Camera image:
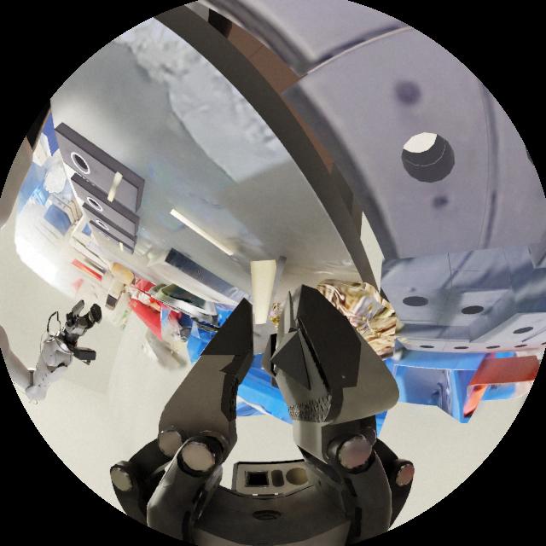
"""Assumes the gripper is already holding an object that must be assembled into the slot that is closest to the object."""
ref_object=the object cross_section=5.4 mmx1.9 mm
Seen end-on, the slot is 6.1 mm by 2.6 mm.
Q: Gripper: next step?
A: Swing the object's rear end 4° down in the image, pivoting on its leading end. Twist it 25° clockwise, as seen from its rear end. Move the object 3 mm left and 4 mm down in the image. Then slide it straight in.

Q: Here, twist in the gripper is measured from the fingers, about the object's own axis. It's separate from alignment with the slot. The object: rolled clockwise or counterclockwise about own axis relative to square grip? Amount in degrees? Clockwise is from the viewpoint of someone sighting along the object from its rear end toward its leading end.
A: Can't tell exactly from this view: somewhere between 11° clockwise and 20° counterclockwise. I'd look again from closer, or from another side.
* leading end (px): (260, 321)
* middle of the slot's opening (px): (256, 333)
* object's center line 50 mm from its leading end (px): (262, 288)
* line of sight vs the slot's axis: 3°
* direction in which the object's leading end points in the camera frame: [-0.07, 0.42, 0.90]
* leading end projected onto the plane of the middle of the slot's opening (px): (260, 327)
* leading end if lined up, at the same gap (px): (255, 330)
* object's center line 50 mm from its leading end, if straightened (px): (261, 300)
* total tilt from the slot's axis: 4°
